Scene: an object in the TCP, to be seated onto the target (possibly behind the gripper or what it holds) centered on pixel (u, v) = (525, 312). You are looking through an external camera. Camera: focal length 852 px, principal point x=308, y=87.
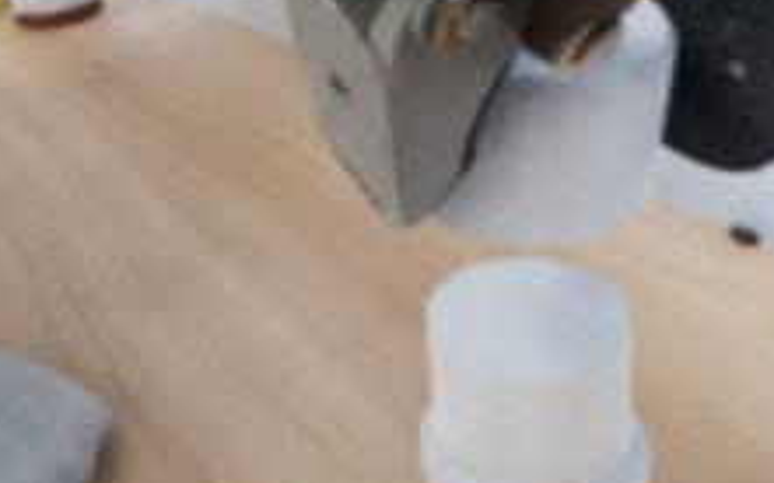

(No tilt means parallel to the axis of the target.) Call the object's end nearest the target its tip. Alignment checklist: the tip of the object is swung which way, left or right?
left
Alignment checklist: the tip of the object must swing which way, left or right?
right
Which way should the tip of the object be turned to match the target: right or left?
Right
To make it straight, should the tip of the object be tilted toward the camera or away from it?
The tip should be tilted 8° toward the camera.
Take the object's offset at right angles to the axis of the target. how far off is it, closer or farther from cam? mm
closer, 4.3 mm
